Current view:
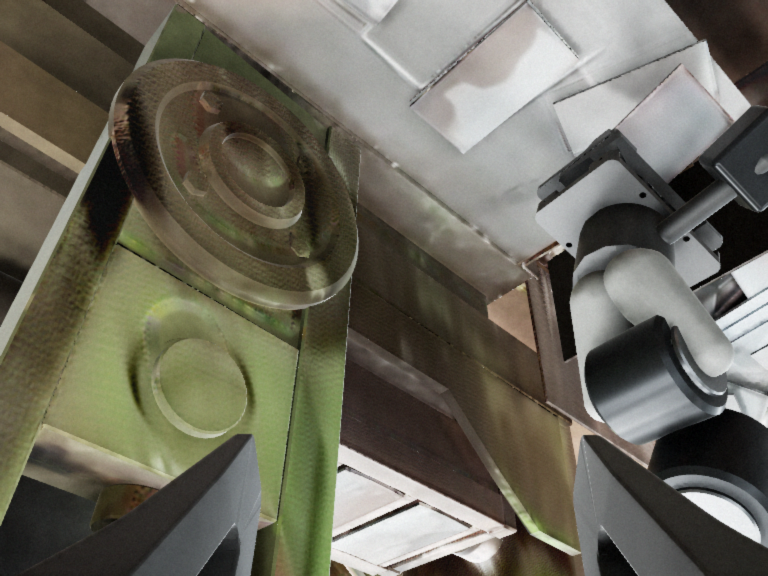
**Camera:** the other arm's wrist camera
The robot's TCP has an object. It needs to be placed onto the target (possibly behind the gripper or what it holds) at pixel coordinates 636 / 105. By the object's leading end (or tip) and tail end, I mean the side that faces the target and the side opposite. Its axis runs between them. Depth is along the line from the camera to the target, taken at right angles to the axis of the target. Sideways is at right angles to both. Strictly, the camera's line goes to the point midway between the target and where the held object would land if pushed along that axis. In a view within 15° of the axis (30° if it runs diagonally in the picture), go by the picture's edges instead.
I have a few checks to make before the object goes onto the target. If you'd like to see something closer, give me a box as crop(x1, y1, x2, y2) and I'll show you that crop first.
crop(418, 0, 768, 350)
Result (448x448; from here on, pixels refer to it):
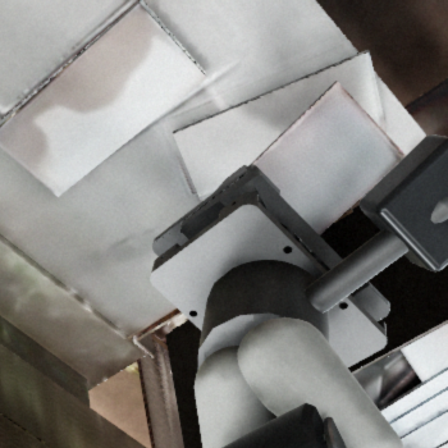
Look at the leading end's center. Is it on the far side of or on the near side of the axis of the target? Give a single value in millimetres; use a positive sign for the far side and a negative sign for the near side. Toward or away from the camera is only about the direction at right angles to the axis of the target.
3.3
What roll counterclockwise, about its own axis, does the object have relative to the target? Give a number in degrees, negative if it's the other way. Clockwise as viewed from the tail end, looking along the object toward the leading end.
21.0
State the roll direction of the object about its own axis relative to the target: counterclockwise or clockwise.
Counterclockwise
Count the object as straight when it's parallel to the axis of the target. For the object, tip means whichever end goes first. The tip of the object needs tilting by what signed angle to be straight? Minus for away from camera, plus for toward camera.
+18.3°
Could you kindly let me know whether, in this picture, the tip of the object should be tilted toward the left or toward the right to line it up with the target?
The tip should be tilted toward the right.
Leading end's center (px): [289, 194]
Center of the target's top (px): [280, 134]
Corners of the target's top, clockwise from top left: [172, 133], [369, 50], [388, 135], [202, 206]
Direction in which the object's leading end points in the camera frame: [0.02, -0.44, 0.90]
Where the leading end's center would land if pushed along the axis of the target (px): [269, 143]
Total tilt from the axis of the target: 21.1°
